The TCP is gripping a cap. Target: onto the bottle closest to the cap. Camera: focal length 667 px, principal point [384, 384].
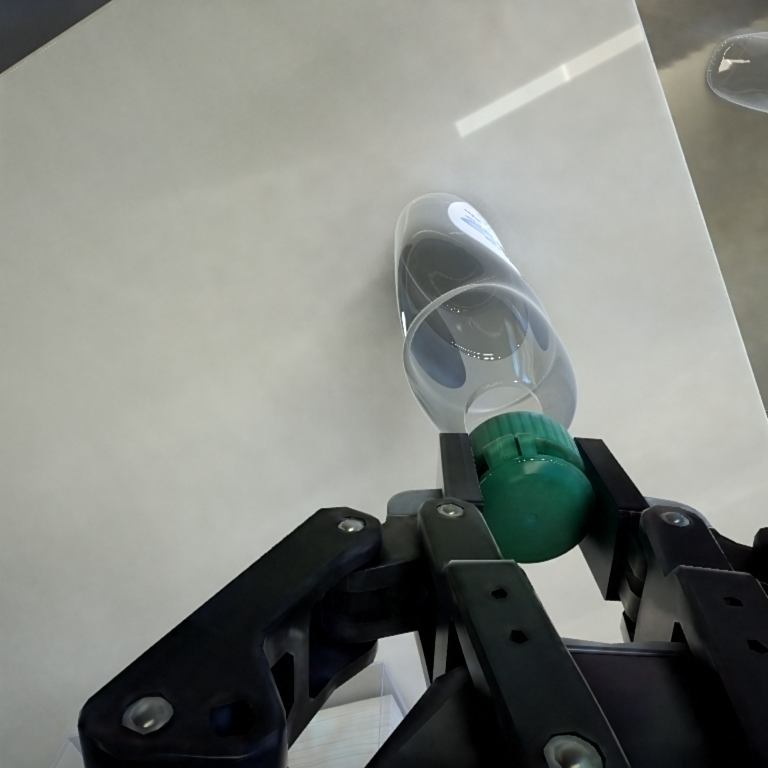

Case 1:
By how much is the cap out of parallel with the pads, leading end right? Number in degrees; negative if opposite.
0
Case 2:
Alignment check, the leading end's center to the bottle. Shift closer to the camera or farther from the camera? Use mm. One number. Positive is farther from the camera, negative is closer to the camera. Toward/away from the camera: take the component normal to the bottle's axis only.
6.3
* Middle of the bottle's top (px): [502, 415]
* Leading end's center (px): [516, 463]
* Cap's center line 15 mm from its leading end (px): [527, 499]
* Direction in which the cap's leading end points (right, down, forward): [0.02, -0.42, 0.91]
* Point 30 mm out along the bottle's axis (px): [518, 467]
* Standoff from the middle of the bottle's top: 37.8 mm
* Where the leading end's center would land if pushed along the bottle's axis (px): [496, 397]
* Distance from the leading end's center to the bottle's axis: 6.3 mm
